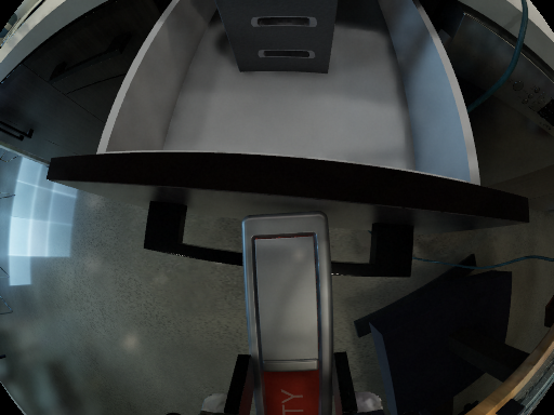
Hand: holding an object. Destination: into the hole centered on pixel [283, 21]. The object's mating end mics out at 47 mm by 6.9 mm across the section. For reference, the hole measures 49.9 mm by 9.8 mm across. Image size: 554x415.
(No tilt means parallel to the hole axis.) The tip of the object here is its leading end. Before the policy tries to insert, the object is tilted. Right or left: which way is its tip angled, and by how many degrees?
Left, 8 degrees
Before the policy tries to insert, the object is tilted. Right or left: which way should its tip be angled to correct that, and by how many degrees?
Right, 8 degrees
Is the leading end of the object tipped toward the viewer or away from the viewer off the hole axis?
Away
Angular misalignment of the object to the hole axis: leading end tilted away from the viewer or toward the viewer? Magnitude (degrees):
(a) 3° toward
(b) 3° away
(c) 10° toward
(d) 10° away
b
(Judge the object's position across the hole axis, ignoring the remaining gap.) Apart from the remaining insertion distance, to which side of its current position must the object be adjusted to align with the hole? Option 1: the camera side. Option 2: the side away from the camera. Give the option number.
2
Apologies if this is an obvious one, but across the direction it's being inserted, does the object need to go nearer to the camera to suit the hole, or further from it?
further
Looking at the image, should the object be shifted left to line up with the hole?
Yes
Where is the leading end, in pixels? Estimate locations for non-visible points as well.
(283, 212)
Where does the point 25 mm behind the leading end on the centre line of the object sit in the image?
(286, 259)
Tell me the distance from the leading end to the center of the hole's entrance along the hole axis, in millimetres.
177.7
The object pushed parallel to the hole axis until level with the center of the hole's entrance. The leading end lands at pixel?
(299, 12)
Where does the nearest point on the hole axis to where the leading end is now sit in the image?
(258, 212)
